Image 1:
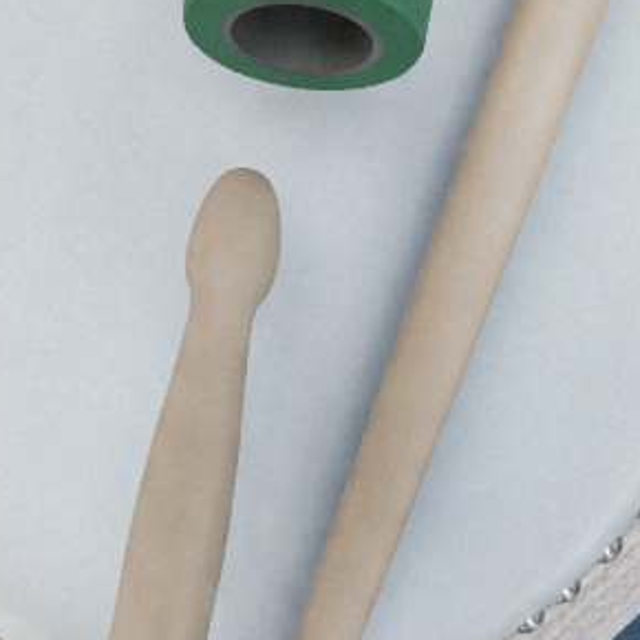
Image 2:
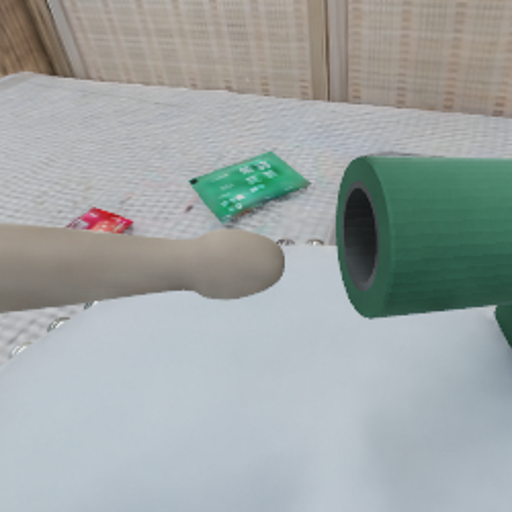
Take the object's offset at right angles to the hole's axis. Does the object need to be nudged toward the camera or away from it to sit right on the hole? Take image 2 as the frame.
Toward it
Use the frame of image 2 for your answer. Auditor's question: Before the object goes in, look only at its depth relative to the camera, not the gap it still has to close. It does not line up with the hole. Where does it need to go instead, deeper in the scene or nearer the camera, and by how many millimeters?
Nearer the camera, 8 mm
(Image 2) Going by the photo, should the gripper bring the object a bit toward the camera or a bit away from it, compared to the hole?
A bit toward the camera, 8 mm.
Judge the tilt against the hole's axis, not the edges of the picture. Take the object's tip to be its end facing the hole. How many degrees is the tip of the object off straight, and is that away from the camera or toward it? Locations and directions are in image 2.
2°, toward the camera
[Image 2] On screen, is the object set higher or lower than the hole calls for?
lower
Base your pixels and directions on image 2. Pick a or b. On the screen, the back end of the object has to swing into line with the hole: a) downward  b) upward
a
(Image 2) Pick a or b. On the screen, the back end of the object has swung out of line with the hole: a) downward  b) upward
b
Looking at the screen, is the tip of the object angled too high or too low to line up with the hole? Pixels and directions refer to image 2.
Too low
